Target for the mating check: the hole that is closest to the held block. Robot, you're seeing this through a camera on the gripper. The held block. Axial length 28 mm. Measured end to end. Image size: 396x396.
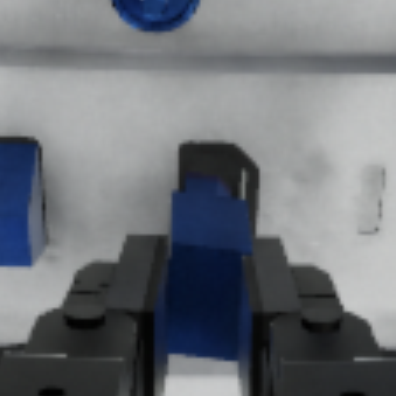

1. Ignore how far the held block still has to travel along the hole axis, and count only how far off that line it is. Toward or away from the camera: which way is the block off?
Away from the camera
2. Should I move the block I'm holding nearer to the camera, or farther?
I should move it nearer.
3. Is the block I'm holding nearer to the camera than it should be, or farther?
It's farther than it should be.
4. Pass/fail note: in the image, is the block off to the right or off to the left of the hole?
Off to the left
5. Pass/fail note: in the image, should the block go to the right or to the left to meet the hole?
To the right
